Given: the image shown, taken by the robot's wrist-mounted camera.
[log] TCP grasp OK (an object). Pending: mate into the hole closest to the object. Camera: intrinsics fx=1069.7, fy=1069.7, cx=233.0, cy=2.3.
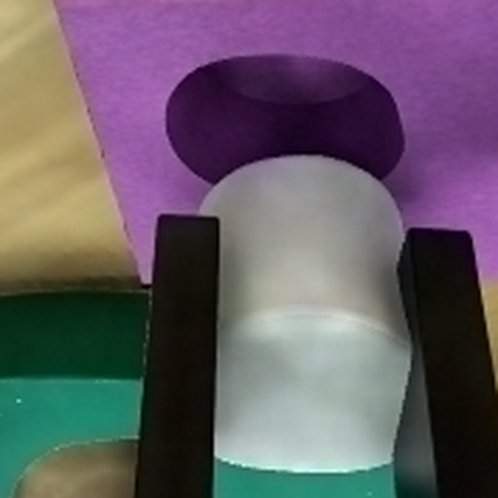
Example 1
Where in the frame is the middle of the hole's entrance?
(282, 134)

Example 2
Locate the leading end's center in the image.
(298, 230)

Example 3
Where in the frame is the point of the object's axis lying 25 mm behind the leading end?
(304, 382)

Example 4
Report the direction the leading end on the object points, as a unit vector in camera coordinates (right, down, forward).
[0.02, -0.51, 0.86]

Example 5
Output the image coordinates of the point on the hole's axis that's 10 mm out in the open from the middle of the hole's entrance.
(281, 201)

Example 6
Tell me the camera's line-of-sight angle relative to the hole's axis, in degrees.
53°

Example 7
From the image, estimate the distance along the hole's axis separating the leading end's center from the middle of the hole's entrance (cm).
0.42 cm

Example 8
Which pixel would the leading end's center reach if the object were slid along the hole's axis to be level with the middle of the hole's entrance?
(298, 203)

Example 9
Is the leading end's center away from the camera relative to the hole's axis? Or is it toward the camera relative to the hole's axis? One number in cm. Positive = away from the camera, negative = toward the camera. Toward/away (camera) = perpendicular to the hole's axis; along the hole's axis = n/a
1.56

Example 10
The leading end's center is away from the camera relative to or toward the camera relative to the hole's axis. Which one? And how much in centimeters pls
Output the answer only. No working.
away, 1.56 cm

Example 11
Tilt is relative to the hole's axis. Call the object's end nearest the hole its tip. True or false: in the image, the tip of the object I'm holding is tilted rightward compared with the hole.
False

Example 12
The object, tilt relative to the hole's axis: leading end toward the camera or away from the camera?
away

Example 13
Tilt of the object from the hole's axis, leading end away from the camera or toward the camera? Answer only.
away
